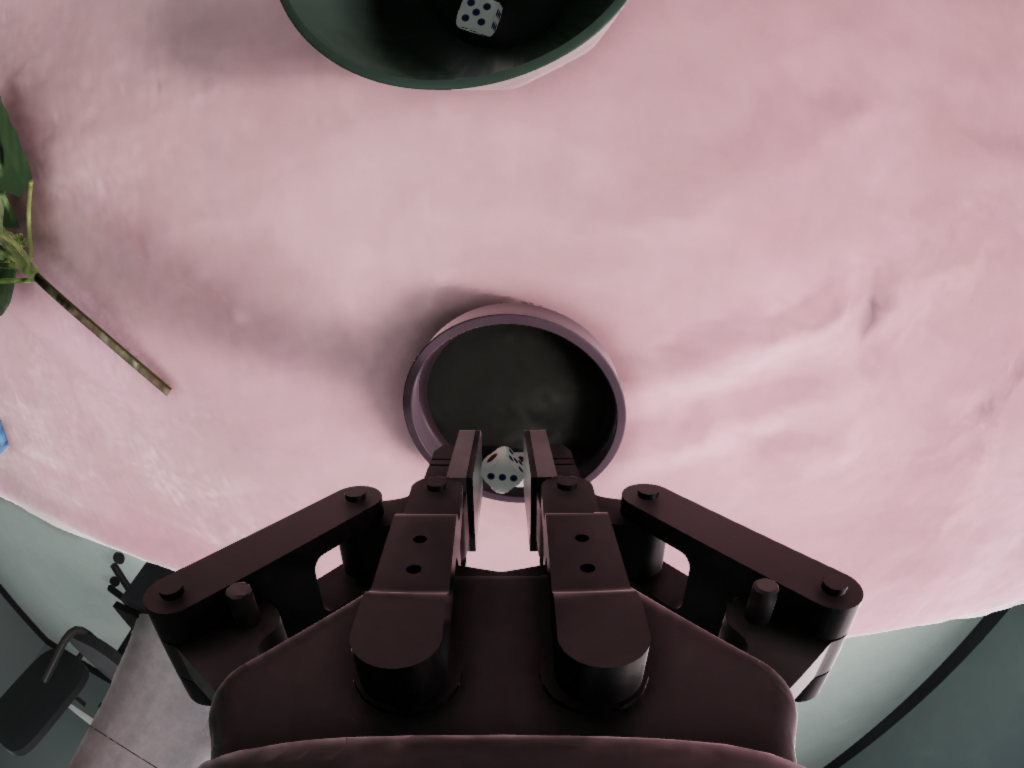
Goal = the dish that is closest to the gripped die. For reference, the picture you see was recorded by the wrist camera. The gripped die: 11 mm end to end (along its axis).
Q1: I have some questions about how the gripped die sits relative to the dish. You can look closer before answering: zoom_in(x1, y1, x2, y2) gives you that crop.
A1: zoom_in(300, 220, 720, 640)
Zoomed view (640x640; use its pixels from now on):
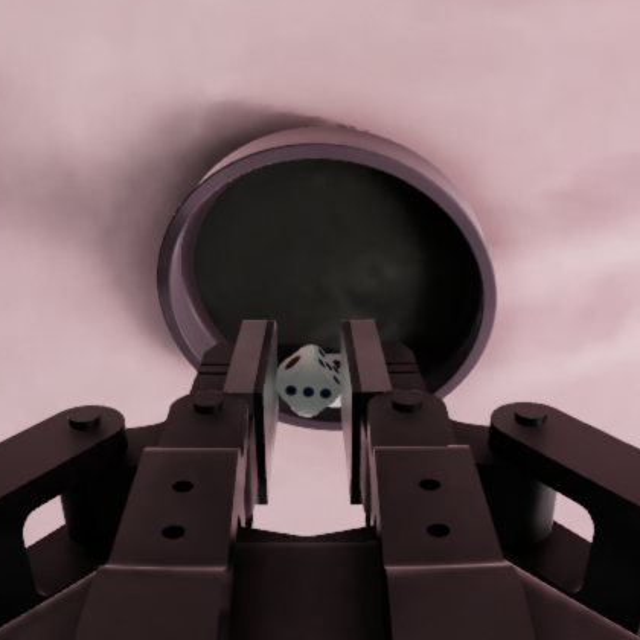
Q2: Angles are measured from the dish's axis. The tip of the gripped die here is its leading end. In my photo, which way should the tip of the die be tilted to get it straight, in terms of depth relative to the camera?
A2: Toward the camera
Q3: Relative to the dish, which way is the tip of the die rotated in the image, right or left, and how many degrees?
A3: Left, 4 degrees
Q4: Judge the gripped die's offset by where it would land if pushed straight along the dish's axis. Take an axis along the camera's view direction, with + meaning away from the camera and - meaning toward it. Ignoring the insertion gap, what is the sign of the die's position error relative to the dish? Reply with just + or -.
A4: +
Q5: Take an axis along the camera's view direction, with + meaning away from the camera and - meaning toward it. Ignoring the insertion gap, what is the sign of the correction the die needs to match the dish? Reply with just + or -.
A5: -
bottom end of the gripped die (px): [309, 370]
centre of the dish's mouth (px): [323, 305]
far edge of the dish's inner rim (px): [299, 418]
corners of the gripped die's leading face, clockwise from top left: [274, 366], [313, 338], [344, 373], [305, 401]
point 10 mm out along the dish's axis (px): [318, 329]
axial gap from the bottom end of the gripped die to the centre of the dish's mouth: 2.38 cm
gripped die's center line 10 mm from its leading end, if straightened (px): [303, 400]
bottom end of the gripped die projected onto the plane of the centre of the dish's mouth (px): [322, 308]
